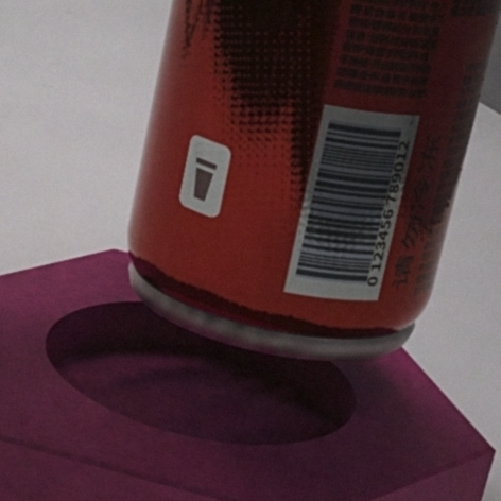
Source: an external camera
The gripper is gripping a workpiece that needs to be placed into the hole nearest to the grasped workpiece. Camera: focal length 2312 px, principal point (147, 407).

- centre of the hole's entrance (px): (201, 369)
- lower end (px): (268, 308)
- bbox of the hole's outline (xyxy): [45, 301, 355, 444]
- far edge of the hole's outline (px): (216, 310)
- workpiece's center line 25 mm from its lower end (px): (296, 180)
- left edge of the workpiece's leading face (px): (129, 279)
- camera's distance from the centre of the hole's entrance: 42.7 cm
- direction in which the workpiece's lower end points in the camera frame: [-0.18, 0.92, 0.35]
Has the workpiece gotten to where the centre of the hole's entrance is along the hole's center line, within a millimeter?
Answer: no
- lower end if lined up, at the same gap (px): (214, 311)
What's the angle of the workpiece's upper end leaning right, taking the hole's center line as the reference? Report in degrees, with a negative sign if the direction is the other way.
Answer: -1
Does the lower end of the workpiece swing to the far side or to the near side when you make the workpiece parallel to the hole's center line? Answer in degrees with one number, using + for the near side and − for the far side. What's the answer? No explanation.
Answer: -4
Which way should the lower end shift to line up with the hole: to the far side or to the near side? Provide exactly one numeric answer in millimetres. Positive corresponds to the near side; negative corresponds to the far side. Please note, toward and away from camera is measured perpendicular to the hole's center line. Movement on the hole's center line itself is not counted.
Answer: 7
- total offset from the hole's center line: 12 mm
